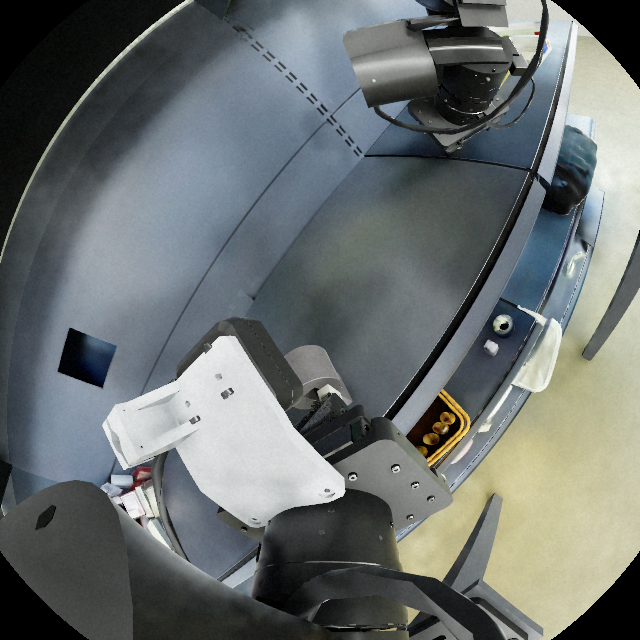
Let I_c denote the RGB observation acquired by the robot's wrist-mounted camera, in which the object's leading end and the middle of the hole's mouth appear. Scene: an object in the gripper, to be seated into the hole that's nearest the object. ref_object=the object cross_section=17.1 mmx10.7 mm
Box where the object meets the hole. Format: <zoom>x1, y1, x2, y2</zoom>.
<zoom>290, 340, 390, 440</zoom>
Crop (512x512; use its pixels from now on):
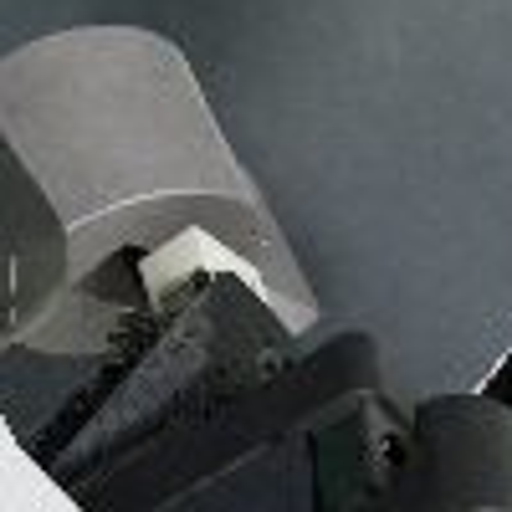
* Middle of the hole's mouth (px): (136, 279)
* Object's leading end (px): (197, 264)
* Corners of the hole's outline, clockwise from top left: (66, 290), (125, 242), (204, 268), (146, 313)
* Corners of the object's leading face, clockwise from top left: (136, 260), (193, 223), (256, 267), (202, 303)
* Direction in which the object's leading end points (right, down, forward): [-0.22, -0.57, 0.79]
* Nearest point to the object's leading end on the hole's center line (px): (145, 301)
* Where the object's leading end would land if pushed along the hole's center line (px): (188, 242)
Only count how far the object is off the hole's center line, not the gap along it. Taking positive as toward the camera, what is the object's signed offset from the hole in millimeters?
+4 mm
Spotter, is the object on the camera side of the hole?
Yes
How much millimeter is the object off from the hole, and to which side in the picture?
10 mm to the right
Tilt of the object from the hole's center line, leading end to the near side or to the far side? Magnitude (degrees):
Far side, 8.2°
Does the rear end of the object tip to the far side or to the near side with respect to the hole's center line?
Near side
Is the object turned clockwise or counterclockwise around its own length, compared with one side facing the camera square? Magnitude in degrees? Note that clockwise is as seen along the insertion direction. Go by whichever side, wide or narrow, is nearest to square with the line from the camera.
Counterclockwise, 25.2°
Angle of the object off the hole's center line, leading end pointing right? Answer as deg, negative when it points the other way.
+5.4
